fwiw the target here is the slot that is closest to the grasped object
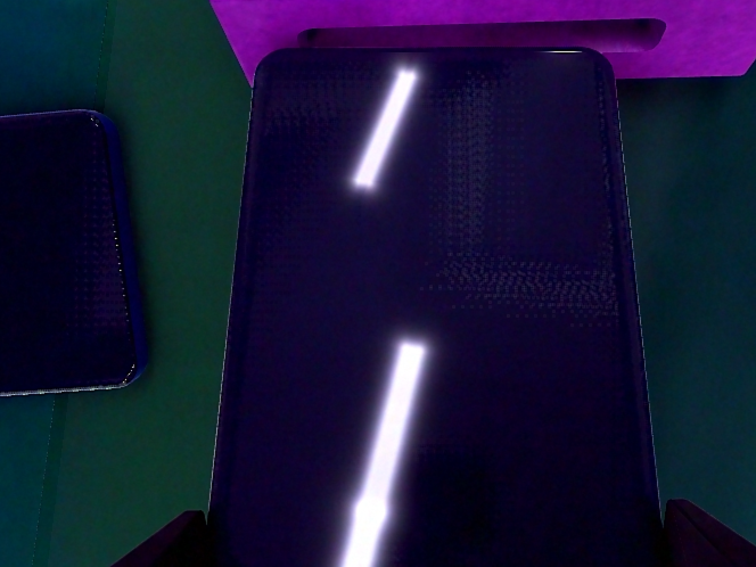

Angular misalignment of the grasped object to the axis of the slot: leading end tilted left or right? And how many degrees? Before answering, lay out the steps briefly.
Leading end at (433, 54)
50 mm back along its center line: (433, 286)
If it were straight, that would be at (436, 285)
The difference has a component of 3.8 px left
At about 5.47 px/mm, that's 3.8 / 5.47 = 0.7 mm
Its rear end leans asin(0.7 / 50) = 1° that way, so its leading end points right
So: Right, 1°
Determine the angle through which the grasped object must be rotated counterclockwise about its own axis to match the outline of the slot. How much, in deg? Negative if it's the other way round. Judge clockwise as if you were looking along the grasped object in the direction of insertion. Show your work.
Across its leading end, its midline runs from (271, 54) to (596, 53)
Matched to the slot, that would run from (272, 56) to (597, 51)
So it's rolled about 1° clockwise
So: 1
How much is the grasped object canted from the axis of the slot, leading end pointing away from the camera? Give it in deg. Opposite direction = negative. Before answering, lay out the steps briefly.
If it were straight, the grasped object would be seen about 55° from end-on
It's seen about 55° from end-on
Its rear end leans 55 - 55 = 0°
So: 0
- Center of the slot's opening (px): (479, 40)
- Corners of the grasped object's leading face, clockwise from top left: (267, 42), (601, 41), (591, 65), (275, 66)
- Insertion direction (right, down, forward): [0.00, -0.94, 0.34]
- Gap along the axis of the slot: 2.8 mm
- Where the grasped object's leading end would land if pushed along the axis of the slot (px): (432, 42)
